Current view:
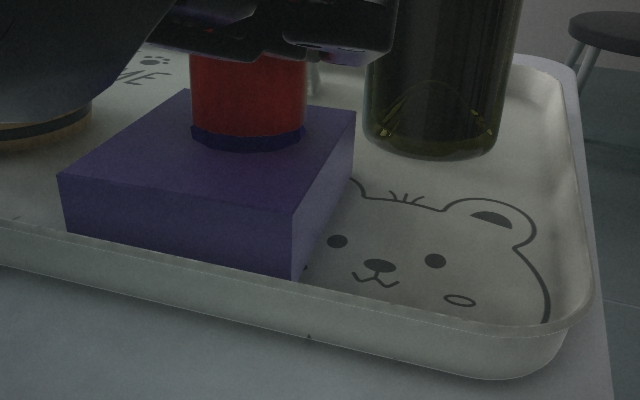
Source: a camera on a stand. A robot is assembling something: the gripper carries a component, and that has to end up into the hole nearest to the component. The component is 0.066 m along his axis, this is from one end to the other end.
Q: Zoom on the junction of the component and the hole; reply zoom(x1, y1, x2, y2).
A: zoom(180, 20, 390, 230)
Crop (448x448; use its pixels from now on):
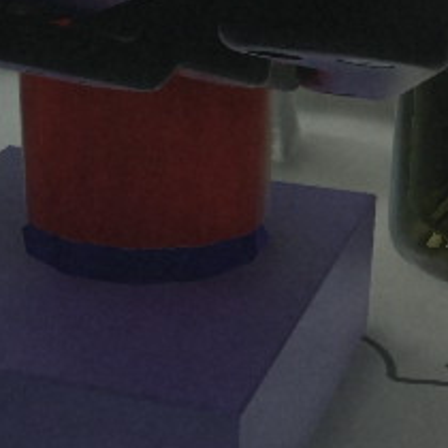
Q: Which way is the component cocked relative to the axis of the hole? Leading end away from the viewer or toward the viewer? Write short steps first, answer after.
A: Leading end at [147, 210]
20 mm back along its center line: [146, 103]
If it were straight, that would be at [145, 105]
The difference has a component of 2.7 px away from the viewer
At about 1.68 px/mm, that's 2.7 / 1.68 = 1.6 mm
Its top leans asin(1.6 / 20) = 5° that way, so its leading end points toward the viewer
So: toward
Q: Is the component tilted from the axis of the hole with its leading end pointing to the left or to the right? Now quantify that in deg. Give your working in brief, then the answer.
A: Leading end at [147, 210]
20 mm back along its center line: [146, 103]
If it were straight, that would be at [145, 105]
The difference has a component of 1.5 px to the right
At about 5.63 px/mm, that's 1.5 / 5.63 = 0.3 mm
Its top leans asin(0.3 / 20) = 1° that way, so its leading end points to the left
So: left, 1°
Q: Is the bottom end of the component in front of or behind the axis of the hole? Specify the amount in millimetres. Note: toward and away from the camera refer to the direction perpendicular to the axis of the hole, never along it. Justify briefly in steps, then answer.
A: Leading end at [147, 210], hole at [146, 233]
Gap along the axis ≈ 3.7 mm
Pushed straight in, it lands at [147, 229]
Its miss has a component of 3.9 px away from the viewer
Scale that way ≈ 2.07 px/mm
Offset = 3.9 / 2.07 = 1.9 mm
So: behind, 1.9 mm
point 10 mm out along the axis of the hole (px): [145, 182]
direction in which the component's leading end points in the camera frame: [-0.04, 0.91, 0.42]
